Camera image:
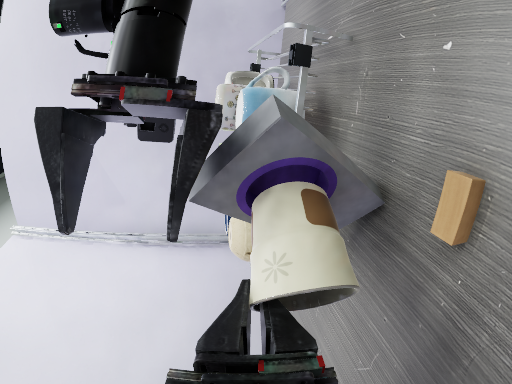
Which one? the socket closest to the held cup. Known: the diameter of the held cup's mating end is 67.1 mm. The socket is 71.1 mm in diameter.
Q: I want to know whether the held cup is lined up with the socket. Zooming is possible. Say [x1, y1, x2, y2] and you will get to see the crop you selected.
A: [170, 130, 380, 340]
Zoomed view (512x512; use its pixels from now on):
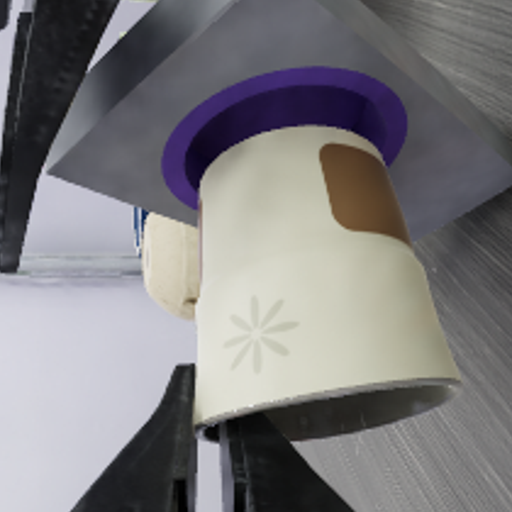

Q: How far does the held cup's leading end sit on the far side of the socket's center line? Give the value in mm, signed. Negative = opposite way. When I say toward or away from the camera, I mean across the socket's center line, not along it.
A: +6.3

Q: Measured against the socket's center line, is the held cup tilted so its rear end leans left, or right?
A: Left

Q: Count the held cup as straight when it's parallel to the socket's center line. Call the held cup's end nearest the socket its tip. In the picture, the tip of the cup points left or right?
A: right

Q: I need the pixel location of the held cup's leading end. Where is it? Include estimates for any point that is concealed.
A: [293, 179]

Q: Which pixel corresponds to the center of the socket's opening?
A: [287, 156]

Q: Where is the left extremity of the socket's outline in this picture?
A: [188, 181]

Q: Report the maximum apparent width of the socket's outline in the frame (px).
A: 207

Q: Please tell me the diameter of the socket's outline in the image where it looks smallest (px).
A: 119

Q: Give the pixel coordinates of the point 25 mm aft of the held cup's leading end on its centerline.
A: [303, 243]

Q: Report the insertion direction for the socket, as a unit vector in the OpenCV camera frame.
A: [-0.13, -0.79, 0.60]

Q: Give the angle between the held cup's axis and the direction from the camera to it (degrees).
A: 57

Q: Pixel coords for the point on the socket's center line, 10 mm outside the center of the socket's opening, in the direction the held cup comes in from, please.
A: [293, 179]

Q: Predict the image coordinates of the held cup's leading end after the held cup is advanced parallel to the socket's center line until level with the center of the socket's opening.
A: [289, 166]
